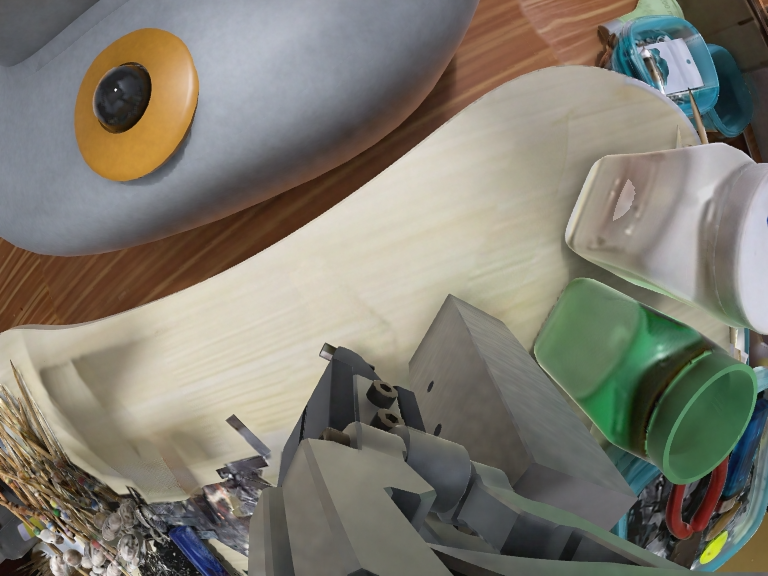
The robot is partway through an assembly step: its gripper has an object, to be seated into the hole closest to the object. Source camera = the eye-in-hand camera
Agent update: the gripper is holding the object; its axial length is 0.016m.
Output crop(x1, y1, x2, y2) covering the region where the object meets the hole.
crop(290, 300, 500, 510)
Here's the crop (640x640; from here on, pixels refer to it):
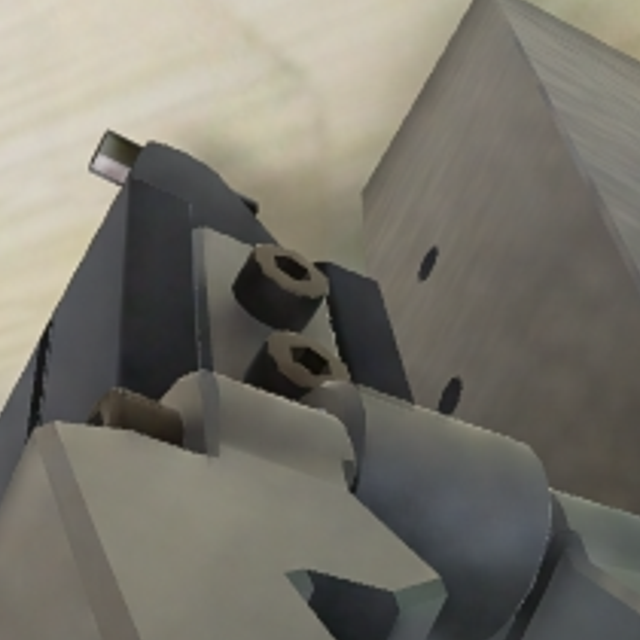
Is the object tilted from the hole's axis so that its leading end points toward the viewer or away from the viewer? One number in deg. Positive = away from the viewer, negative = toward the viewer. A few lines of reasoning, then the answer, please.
If it were straight, the object would be seen about 82° from end-on
It's seen about 78° from end-on
Its back end leans 82 - 78 = 4° toward the viewer, so its leading end points away from the viewer
Final answer: 4
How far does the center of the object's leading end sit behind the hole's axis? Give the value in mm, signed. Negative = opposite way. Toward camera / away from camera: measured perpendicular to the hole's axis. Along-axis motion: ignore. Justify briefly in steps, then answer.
Leading end at (248, 223), hole at (449, 398)
Gap along the axis ≈ 28.0 mm
Pushed straight in, it lands at (493, 336)
Its miss has a component of 13.2 px toward the viewer
Scale that way ≈ 3.3 px/mm
Offset = 13.2 / 3.3 = 4.0 mm
Final answer: -4.0
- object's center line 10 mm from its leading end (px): (157, 179)
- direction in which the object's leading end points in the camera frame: [0.88, 0.46, 0.14]
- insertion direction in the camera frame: [0.89, 0.45, 0.07]
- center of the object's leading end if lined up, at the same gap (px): (209, 290)
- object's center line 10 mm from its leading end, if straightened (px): (156, 178)
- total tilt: 4°
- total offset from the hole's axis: 8.7 mm
